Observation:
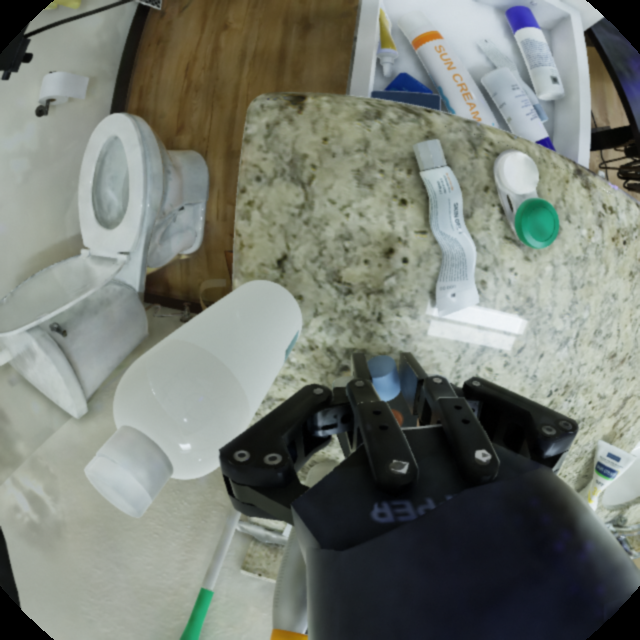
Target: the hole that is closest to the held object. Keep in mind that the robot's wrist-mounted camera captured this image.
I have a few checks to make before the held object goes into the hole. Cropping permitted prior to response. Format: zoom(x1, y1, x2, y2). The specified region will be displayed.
zoom(330, 350, 450, 470)
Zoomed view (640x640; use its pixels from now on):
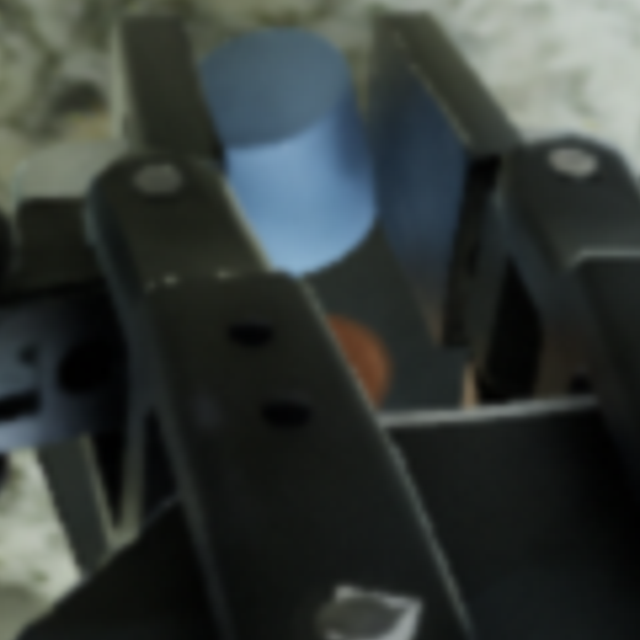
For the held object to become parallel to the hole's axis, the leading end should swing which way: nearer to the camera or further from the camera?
nearer
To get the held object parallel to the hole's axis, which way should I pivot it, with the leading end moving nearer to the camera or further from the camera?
nearer
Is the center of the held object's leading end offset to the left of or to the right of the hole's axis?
right
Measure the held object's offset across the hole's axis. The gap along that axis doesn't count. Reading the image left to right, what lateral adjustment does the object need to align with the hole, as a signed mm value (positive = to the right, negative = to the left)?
-4.5 mm
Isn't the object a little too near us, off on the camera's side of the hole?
No
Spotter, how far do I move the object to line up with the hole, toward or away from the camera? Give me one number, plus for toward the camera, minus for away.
+10.3 mm
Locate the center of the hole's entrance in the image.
[290, 382]
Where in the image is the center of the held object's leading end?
[292, 210]
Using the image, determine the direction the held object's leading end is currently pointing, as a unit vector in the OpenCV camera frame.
[0.32, 0.83, 0.46]
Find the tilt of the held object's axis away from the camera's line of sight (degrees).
45°
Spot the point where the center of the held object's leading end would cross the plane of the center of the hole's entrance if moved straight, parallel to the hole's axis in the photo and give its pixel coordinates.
[315, 319]
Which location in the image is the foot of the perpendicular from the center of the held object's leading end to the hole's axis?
[265, 272]
